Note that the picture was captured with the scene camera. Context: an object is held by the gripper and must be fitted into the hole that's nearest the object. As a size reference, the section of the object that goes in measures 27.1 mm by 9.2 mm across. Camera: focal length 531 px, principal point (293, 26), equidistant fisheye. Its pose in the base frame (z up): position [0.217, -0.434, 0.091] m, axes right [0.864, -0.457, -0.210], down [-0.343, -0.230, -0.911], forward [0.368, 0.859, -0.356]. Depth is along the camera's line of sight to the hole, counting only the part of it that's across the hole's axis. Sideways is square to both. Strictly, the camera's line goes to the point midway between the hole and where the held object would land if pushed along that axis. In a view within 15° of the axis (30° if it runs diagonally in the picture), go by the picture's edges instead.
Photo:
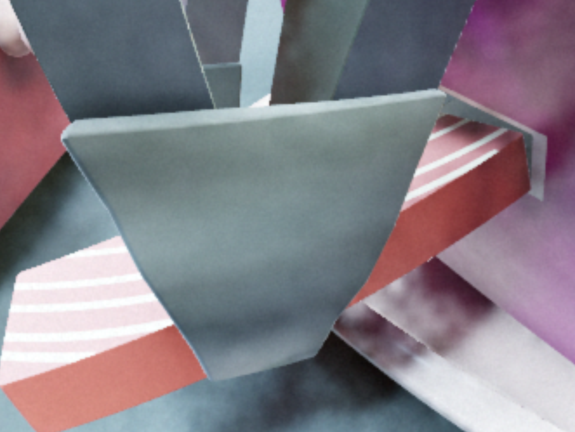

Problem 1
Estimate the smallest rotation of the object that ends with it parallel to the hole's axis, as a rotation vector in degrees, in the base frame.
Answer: [0, -1, 1]
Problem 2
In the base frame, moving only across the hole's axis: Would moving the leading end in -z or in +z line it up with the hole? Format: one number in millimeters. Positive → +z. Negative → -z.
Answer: 2
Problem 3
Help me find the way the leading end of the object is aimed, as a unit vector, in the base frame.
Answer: [1.00, -0.02, -0.01]
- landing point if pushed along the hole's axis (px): (469, 141)
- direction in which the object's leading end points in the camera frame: [0.88, -0.33, 0.35]
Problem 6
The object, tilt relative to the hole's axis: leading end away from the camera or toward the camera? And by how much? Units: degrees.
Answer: toward, 1 deg
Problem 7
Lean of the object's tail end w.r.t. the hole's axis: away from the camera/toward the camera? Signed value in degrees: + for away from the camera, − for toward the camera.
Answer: 1
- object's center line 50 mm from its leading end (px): (173, 291)
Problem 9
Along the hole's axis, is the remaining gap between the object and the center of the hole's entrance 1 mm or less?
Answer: yes
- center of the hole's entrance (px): (465, 127)
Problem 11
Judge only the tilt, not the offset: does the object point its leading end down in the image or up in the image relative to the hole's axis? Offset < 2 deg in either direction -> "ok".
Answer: ok
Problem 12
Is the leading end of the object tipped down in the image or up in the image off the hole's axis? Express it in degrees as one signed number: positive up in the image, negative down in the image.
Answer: -1
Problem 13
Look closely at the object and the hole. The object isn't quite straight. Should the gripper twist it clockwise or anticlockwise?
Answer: clockwise
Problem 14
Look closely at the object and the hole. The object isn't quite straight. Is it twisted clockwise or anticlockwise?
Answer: anticlockwise
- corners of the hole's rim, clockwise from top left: (407, 73), (532, 134), (530, 189), (413, 121)
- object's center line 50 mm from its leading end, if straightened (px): (176, 299)
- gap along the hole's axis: 0 mm
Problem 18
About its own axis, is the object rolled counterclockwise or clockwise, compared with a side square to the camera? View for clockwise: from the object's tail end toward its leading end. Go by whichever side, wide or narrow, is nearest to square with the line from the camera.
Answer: clockwise
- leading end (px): (468, 142)
